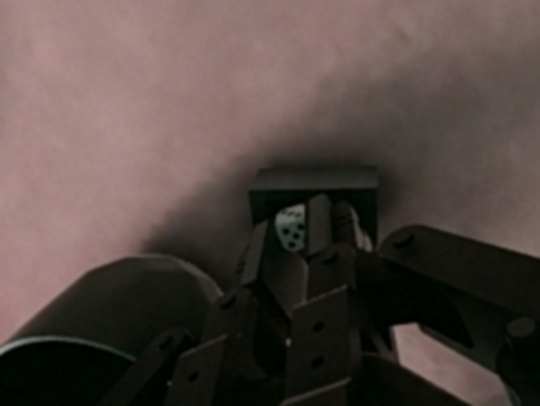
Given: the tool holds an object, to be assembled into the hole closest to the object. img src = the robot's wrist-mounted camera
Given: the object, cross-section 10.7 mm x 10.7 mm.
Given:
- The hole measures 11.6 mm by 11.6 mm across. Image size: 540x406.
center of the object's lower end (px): [297, 219]
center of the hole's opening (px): [287, 218]
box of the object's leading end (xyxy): [276, 201, 317, 237]
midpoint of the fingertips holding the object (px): [304, 242]
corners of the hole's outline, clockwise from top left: [268, 202], [302, 202], [305, 233], [272, 233]
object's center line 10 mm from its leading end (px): [296, 234]
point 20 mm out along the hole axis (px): [276, 247]
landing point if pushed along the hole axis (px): [298, 214]
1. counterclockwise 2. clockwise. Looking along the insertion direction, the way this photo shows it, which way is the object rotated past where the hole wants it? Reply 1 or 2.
1
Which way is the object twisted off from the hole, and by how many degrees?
Counterclockwise, 15.1°
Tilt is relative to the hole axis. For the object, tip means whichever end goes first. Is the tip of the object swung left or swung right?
It's swung left.
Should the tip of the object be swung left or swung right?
It should be swung right.
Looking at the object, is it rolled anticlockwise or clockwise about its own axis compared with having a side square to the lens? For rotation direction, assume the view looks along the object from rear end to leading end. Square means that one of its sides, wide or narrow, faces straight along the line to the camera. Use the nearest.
anticlockwise
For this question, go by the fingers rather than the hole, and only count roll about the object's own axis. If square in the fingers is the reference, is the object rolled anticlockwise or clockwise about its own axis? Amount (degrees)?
clockwise, 8.4°
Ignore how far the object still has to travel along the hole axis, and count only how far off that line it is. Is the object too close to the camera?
Yes.
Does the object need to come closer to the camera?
No.
